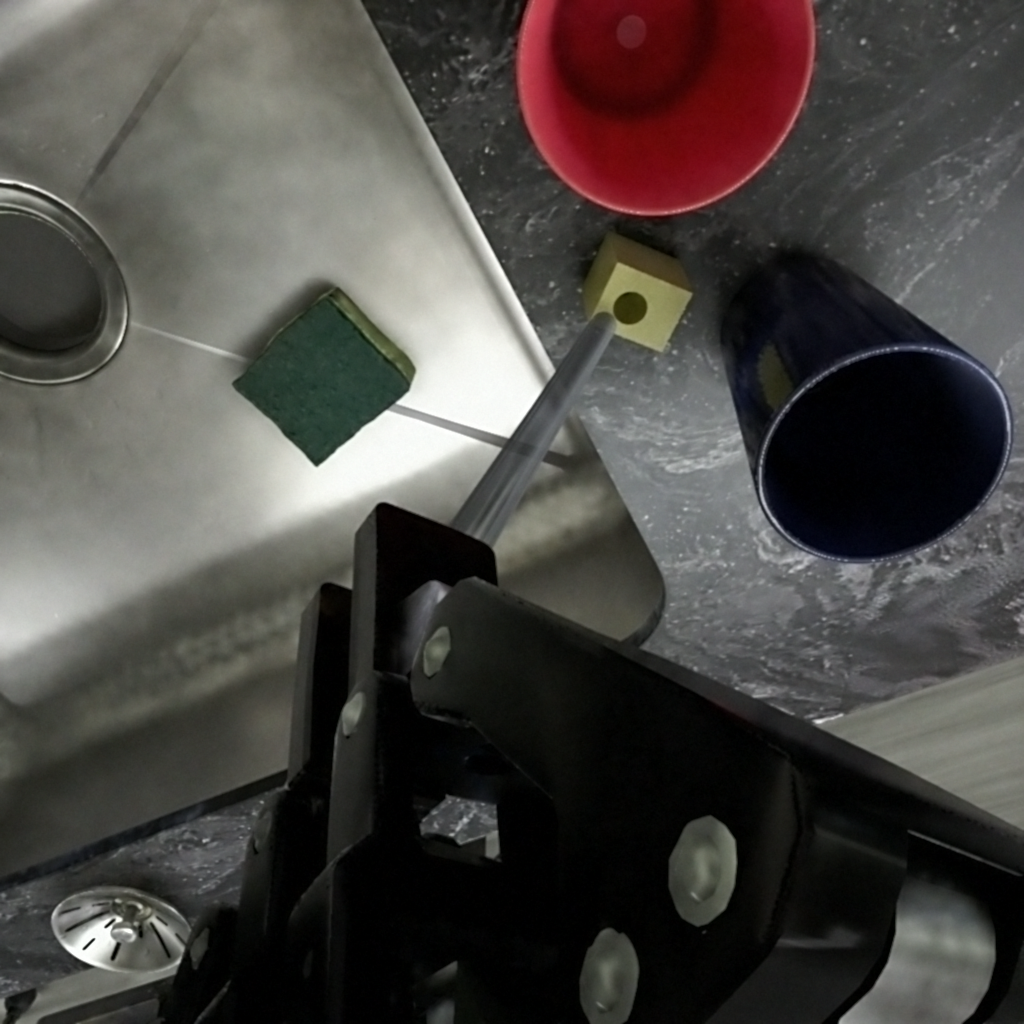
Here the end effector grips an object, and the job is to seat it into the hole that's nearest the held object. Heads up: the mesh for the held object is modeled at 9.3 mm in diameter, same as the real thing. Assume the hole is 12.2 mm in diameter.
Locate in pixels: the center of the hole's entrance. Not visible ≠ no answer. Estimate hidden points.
(630, 308)
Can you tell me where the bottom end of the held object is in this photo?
(603, 324)
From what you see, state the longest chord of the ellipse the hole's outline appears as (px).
35 px
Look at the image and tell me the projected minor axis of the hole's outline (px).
32 px
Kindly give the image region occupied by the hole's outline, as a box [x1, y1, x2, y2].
[612, 291, 647, 324]
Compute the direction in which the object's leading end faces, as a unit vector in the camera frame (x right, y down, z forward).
[0.23, -0.40, 0.89]
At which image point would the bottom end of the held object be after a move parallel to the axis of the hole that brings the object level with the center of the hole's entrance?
(603, 322)
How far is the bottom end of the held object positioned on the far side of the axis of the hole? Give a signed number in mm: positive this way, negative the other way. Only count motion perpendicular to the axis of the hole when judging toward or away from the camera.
2.3
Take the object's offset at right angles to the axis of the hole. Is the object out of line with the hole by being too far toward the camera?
No
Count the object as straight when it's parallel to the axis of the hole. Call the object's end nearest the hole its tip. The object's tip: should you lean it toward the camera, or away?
toward
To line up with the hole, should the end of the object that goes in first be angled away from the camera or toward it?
toward
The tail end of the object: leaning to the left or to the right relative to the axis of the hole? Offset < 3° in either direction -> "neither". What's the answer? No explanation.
Left
